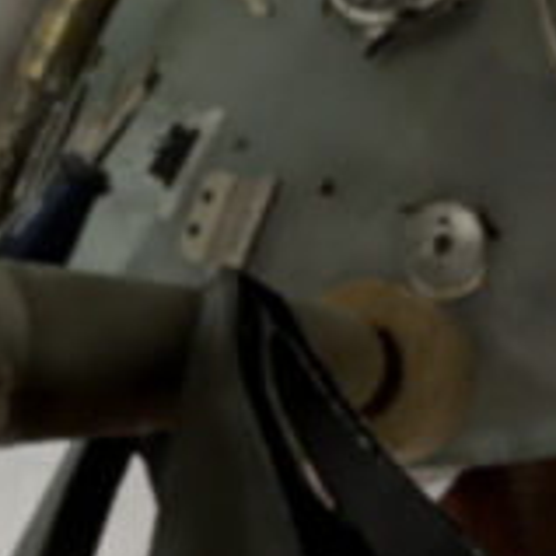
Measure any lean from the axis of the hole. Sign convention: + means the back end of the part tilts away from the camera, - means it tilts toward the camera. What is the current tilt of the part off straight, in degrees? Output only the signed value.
-8

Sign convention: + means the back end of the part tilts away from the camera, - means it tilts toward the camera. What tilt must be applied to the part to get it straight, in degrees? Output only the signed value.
+8

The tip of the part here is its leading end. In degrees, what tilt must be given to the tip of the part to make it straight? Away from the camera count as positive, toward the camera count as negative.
-8°

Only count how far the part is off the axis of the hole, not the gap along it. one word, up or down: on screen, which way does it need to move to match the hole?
down

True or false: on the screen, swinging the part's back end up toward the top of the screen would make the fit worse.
False

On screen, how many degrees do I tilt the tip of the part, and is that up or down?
4°, down

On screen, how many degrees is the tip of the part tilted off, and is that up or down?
4°, up

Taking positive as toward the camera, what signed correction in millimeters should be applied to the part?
+1.5 mm

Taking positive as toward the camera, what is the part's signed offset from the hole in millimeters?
-1.5 mm

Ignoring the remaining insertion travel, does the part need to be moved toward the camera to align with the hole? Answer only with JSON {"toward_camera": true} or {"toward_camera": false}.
{"toward_camera": true}
